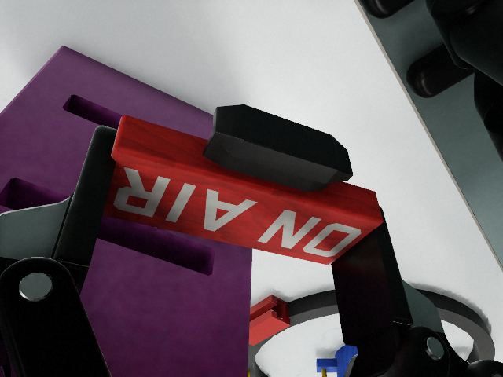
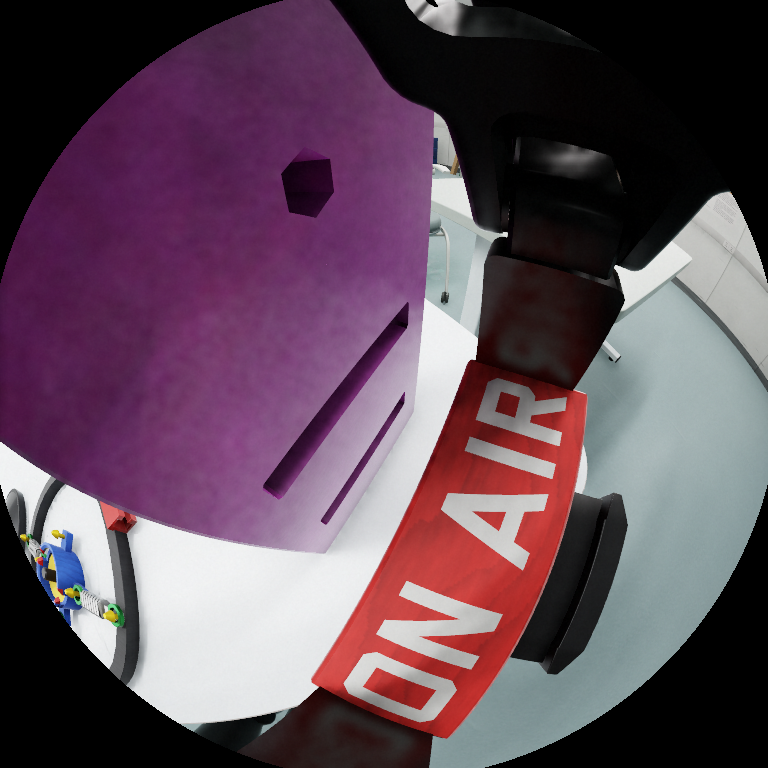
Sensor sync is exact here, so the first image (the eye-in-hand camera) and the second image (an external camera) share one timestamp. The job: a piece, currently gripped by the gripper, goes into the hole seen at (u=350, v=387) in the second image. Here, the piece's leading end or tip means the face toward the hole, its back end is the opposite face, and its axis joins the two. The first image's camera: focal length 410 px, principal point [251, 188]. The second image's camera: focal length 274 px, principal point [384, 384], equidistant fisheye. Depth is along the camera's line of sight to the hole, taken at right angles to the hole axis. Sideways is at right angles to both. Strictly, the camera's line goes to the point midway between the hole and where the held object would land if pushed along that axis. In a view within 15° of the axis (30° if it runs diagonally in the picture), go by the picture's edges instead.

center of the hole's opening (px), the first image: [116, 228]
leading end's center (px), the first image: [224, 227]
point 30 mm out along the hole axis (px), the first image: [143, 171]
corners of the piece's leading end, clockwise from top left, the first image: [102, 181], [325, 236], [330, 267], [93, 216]
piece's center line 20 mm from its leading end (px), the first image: [252, 189]
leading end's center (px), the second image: [402, 526]
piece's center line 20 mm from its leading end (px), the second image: [501, 563]
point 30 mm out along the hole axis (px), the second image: [446, 432]
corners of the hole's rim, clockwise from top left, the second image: [408, 300], [408, 326], [280, 500], [260, 488]
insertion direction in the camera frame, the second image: [-0.87, -0.39, 0.31]
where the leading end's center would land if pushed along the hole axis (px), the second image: [275, 449]
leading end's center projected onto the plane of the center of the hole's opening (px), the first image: [185, 280]
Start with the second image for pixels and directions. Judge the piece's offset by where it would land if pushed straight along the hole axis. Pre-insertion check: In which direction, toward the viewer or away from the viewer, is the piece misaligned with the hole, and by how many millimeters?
Toward the viewer, 19.6 mm
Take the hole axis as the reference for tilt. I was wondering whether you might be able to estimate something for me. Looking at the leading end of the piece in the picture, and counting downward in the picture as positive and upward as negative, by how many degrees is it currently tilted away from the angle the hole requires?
+5°
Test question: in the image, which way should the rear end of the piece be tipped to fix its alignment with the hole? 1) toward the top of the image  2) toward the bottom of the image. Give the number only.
2
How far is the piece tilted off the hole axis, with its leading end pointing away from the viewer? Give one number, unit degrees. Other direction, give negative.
6
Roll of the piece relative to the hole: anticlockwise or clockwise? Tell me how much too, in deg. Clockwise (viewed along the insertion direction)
7° anticlockwise
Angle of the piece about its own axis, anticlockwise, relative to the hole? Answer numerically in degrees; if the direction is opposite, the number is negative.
7
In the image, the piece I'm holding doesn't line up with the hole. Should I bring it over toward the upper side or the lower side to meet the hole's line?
upper
